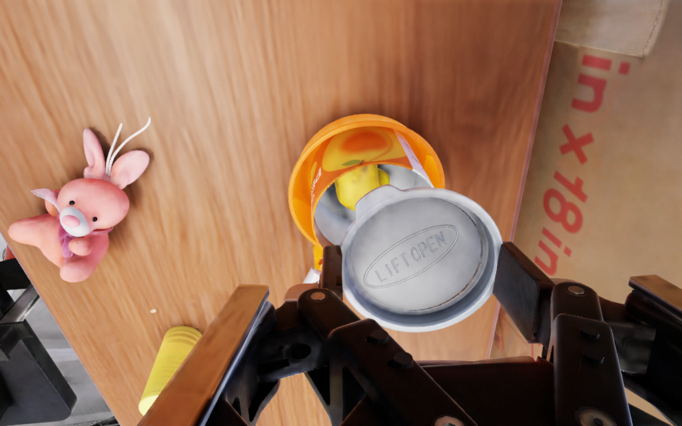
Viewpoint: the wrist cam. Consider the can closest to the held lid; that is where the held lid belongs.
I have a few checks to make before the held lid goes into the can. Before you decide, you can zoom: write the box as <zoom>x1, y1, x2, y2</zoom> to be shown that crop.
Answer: <zoom>260, 60, 550, 350</zoom>
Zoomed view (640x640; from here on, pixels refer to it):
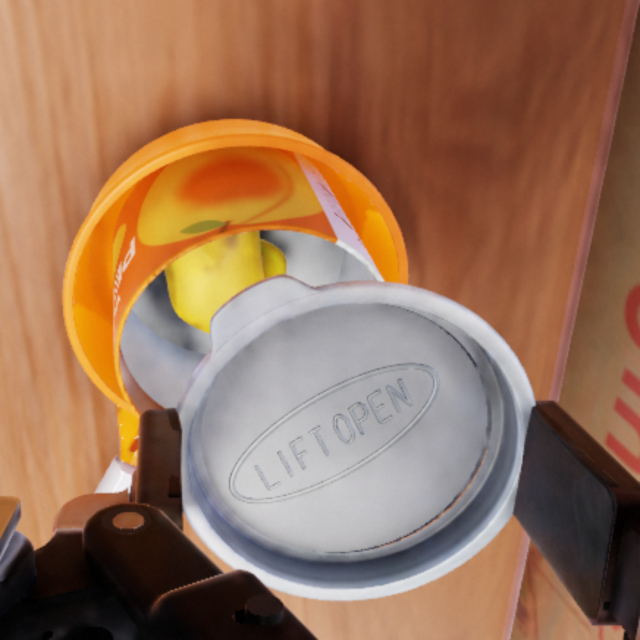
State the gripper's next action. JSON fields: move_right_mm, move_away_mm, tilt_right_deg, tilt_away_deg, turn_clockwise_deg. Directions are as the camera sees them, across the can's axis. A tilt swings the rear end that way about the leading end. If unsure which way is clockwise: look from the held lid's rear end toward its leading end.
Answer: {"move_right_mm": -12.0, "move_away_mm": 0.7, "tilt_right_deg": 1, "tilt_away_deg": 9, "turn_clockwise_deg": 0}
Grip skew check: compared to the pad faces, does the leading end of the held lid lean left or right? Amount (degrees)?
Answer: 0.1° left
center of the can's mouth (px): (257, 354)
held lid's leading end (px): (343, 431)
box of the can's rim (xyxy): [122, 230, 393, 461]
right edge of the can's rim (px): (391, 311)
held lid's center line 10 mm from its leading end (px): (354, 459)
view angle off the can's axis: 34.3°
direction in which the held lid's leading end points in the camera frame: [-0.01, -0.40, 0.92]
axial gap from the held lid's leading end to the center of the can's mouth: 34.8 mm
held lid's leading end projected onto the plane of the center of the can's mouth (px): (307, 335)
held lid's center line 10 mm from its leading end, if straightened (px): (356, 465)
